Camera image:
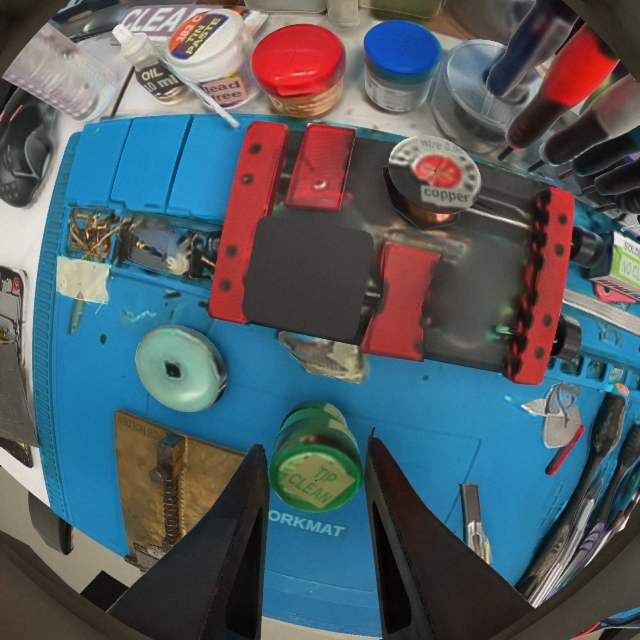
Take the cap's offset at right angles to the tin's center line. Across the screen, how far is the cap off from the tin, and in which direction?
3 mm to the right
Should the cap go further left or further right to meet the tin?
left
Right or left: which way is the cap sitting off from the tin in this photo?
right
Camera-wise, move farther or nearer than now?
Farther
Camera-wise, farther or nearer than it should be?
Nearer
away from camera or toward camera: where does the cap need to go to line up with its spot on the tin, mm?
away from camera, 3 mm
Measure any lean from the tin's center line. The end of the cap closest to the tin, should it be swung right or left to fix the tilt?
It should be swung right.
